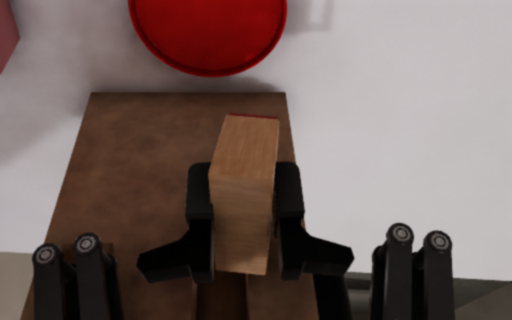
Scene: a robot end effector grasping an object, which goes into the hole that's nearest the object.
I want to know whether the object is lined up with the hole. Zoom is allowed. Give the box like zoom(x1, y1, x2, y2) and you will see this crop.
zoom(70, 10, 380, 320)
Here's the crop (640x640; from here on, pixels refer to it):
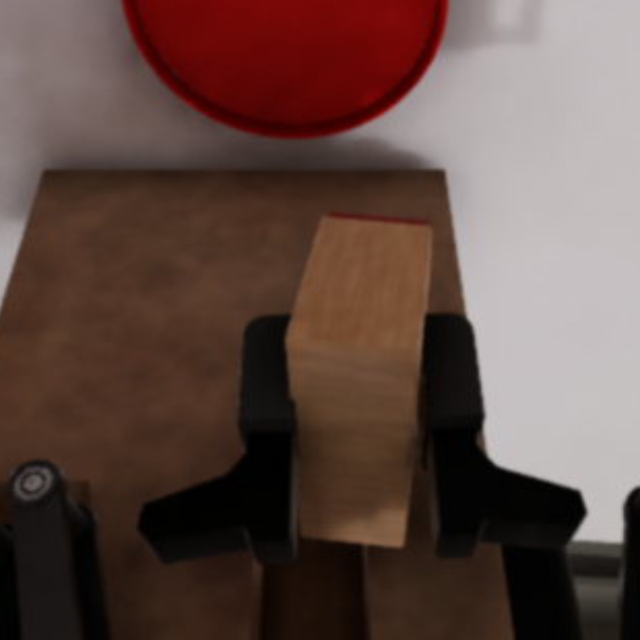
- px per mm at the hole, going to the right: 5.7
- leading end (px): [363, 471]
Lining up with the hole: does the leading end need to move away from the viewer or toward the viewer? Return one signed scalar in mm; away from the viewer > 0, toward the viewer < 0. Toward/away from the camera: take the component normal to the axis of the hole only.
-12.0
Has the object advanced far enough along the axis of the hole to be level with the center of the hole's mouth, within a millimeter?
no
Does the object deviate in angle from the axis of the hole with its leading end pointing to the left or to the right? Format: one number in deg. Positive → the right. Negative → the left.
1
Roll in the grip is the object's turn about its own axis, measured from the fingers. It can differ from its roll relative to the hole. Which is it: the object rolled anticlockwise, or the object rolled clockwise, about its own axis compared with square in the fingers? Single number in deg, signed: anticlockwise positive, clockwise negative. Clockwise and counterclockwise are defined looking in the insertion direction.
-9
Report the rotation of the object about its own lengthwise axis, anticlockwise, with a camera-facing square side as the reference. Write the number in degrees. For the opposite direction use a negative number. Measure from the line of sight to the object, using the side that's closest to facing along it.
-7
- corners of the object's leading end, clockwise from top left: [329, 404], [418, 413], [403, 550], [299, 538]
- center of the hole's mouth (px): [310, 559]
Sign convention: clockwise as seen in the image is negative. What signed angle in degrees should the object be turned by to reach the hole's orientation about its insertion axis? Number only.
10
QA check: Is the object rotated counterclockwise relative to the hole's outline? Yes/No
No
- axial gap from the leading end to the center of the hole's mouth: 9.4 mm
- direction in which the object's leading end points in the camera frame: [-0.02, 0.75, 0.66]
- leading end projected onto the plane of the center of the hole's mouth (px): [362, 494]
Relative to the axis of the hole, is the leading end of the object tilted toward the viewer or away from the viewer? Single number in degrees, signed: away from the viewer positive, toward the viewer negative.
-11
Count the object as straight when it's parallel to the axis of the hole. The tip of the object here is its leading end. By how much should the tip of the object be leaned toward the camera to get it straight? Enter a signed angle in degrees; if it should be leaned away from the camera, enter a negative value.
-11°
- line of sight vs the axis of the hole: 21°
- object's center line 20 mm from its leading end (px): [364, 393]
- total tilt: 11°
